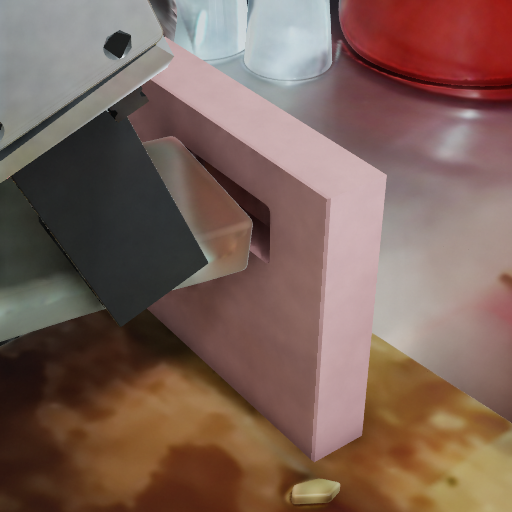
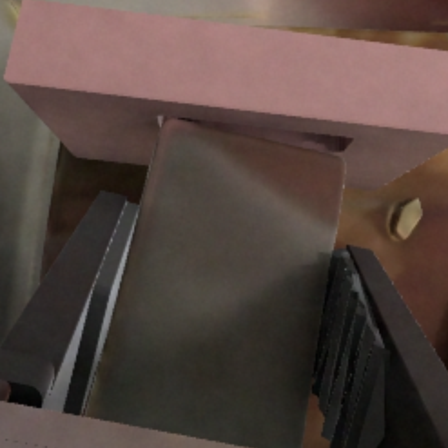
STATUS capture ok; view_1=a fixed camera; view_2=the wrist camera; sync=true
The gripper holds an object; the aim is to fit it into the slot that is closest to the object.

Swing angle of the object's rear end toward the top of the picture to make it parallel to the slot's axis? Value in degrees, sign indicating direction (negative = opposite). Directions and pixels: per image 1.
-6
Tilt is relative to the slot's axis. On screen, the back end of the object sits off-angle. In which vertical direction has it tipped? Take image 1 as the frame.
Up
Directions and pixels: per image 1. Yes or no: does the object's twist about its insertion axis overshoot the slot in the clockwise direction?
Yes
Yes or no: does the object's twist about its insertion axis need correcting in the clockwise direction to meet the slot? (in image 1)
No
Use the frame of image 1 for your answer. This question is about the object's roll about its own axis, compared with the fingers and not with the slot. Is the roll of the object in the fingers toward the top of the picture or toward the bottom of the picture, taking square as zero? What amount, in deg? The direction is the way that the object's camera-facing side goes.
Down, 3°
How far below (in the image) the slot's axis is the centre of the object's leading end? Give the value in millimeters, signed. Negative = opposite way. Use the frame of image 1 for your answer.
-0.5
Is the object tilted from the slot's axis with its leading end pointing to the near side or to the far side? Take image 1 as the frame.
Near side
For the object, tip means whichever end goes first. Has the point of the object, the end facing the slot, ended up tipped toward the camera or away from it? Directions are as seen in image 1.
Toward the camera
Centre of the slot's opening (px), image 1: (219, 199)
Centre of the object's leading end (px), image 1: (212, 200)
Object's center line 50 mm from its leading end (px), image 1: (54, 242)
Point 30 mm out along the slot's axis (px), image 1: (132, 233)
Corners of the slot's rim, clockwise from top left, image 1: (172, 136), (270, 208), (269, 265), (173, 191)
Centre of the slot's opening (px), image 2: (254, 134)
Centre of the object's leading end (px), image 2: (253, 142)
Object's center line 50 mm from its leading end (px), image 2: (209, 356)
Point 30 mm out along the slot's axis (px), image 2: (241, 257)
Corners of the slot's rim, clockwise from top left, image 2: (156, 114), (356, 138), (341, 152), (160, 131)
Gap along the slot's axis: 2.2 mm
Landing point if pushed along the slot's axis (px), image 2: (254, 134)
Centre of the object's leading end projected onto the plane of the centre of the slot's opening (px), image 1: (218, 197)
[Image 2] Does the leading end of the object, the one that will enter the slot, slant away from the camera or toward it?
away
